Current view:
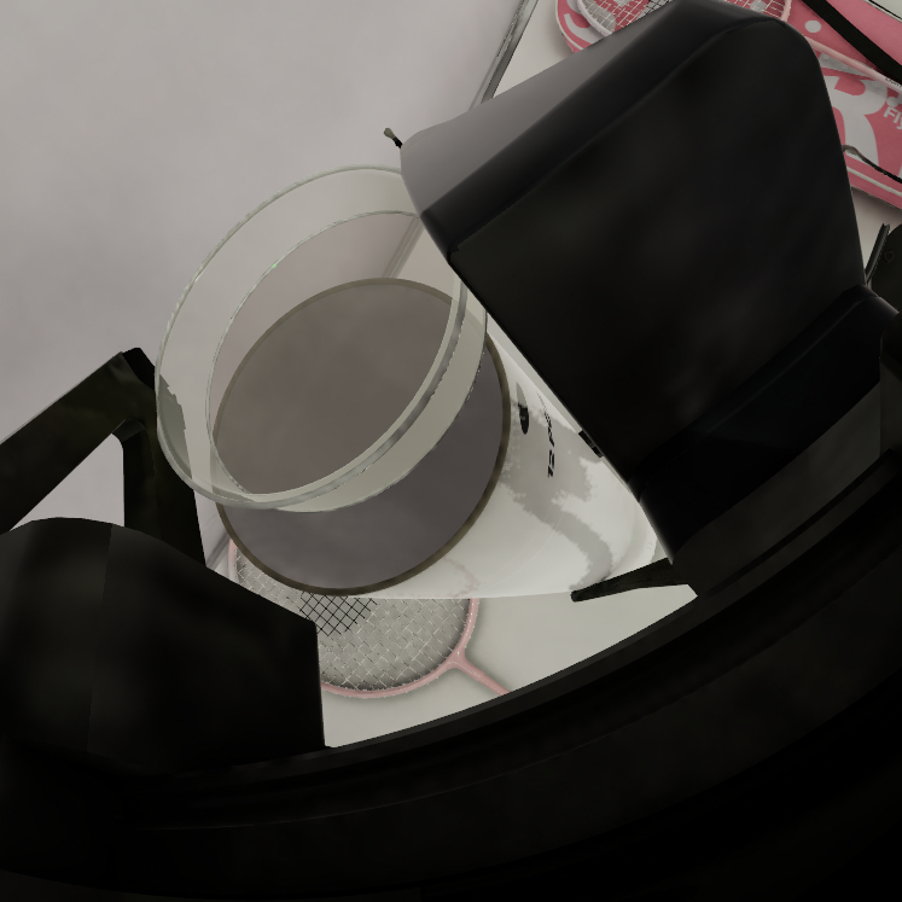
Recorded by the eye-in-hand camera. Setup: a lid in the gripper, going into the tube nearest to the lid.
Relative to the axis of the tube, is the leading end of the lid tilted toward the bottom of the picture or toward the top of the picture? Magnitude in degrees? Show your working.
Leading end at (331, 350)
10 mm back along its center line: (298, 327)
If it were straight, that would be at (301, 330)
The difference has a component of 1.4 px toward the top of the picture
At about 5.77 px/mm, that's 1.4 / 5.77 = 0.2 mm
Its rear end leans asin(0.2 / 10) = 1° that way, so its leading end points toward the bottom of the picture
=> down, 1°
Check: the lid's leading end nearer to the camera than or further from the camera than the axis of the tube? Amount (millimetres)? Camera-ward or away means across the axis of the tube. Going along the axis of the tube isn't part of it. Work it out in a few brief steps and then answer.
Leading end at (331, 350), tube at (342, 428)
Gap along the axis ≈ 10.8 mm
Pushed straight in, it lands at (359, 369)
Its miss has a component of 16.2 px further from the camera
Scale that way ≈ 4.25 px/mm
Offset = 16.2 / 4.25 = 3.8 mm
=> further, 3.8 mm
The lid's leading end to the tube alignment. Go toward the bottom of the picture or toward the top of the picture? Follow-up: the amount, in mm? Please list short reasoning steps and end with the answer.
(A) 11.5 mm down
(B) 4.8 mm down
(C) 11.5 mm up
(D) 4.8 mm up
Leading end at (331, 350), tube at (342, 428)
Gap along the axis ≈ 10.8 mm
Pushed straight in, it lands at (359, 369)
Its miss has a component of 59.1 px toward the top of the picture
Scale that way ≈ 5.15 px/mm
Offset = 59.1 / 5.15 = 11.5 mm
=> A
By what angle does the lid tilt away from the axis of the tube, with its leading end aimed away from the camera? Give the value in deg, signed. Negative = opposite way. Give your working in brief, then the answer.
Leading end at (331, 350)
10 mm back along its center line: (298, 327)
If it were straight, that would be at (301, 330)
The difference has a component of 4.7 px further from the camera
At about 4.35 px/mm, that's 4.7 / 4.35 = 1.1 mm
Its rear end leans asin(1.1 / 10) = 6° that way, so its leading end points nearer to the camera
=> -6
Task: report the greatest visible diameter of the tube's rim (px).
320 px
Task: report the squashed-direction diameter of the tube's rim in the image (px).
268 px
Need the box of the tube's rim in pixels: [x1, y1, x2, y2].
[215, 284, 501, 589]
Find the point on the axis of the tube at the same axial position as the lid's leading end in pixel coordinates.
(312, 412)
